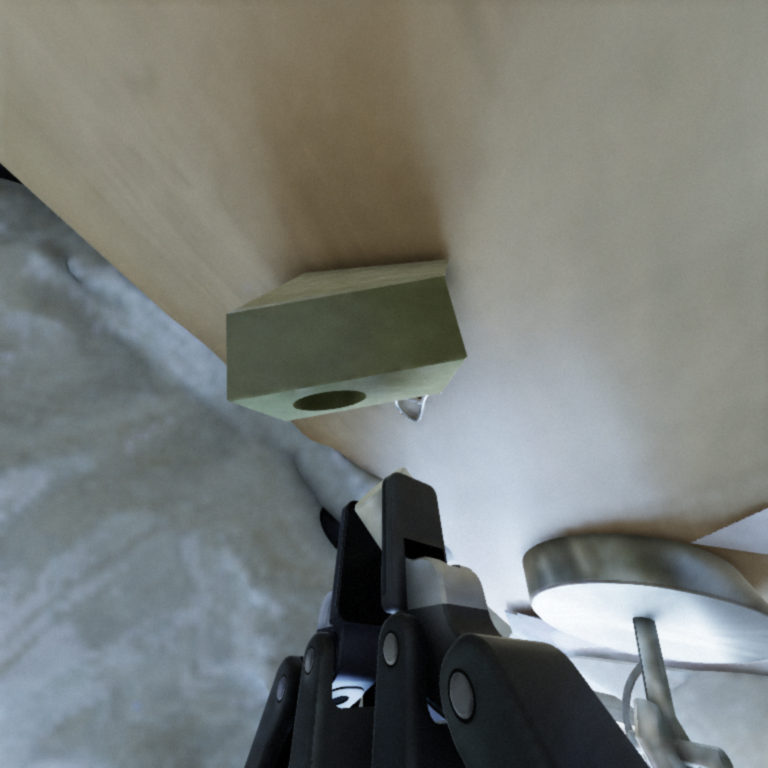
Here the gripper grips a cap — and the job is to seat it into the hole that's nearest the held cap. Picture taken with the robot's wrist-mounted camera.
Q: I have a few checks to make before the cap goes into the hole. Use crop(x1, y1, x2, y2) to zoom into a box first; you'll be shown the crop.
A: crop(250, 310, 470, 530)
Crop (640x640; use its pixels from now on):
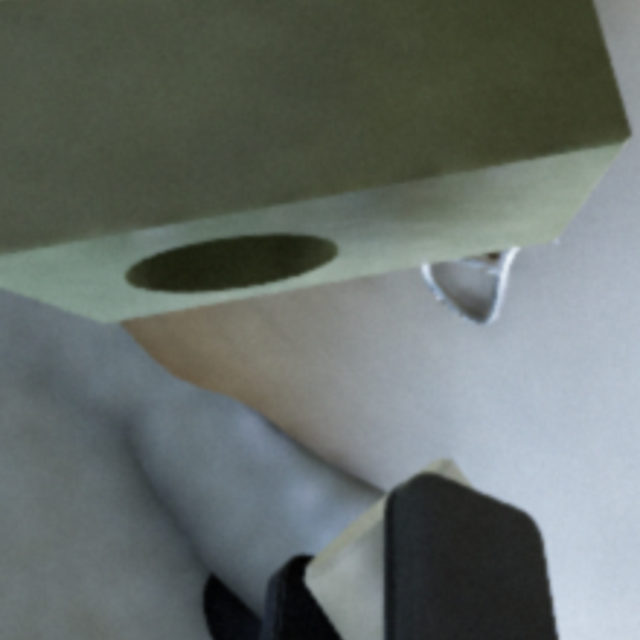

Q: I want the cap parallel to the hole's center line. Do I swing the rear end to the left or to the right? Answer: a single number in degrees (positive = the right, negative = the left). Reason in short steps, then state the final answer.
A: Leading end at (376, 512)
10 mm back along its center line: (419, 573)
If it were straight, that would be at (388, 589)
The difference has a component of 32.9 px to the right
At about 7.27 px/mm, that's 32.9 / 7.27 = 4.5 mm
Its rear end leans asin(4.5 / 10) = 27° that way, so its leading end points to the left
So: -27
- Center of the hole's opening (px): (235, 266)
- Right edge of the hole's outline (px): (339, 251)
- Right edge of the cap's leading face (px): (447, 453)
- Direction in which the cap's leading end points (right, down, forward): [-0.60, -0.77, 0.20]
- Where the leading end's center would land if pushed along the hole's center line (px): (334, 251)
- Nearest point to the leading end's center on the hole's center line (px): (268, 533)
